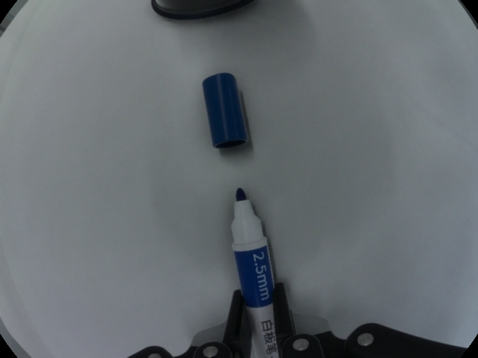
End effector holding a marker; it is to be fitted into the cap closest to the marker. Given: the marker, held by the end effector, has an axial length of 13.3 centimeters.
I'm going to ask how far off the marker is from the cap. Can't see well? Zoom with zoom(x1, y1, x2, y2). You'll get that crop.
zoom(130, 70, 300, 240)
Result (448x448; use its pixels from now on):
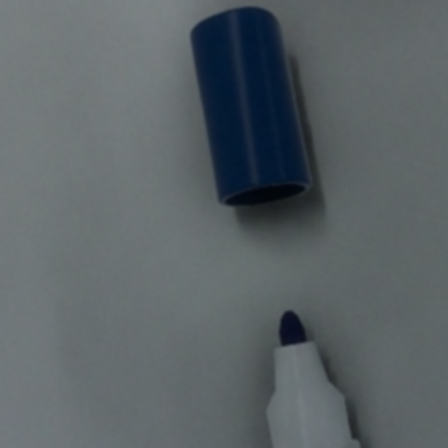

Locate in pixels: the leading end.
(288, 310)

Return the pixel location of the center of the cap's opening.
(265, 195)

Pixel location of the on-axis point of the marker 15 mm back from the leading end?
(303, 397)

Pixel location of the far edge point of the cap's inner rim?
(266, 202)

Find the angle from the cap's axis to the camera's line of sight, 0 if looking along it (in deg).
79°

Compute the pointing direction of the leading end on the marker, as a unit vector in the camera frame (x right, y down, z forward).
[-0.18, -0.97, 0.15]

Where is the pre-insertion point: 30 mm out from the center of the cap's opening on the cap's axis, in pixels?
(297, 370)

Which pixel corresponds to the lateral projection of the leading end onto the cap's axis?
(286, 311)

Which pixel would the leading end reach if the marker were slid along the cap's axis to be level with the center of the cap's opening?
(267, 197)

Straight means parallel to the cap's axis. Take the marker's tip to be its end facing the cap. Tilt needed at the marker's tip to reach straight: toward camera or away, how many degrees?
Toward, 7°

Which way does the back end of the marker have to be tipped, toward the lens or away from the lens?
Away from the lens

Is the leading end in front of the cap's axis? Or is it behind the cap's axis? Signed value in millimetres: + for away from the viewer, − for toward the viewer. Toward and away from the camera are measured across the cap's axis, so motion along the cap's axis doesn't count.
2
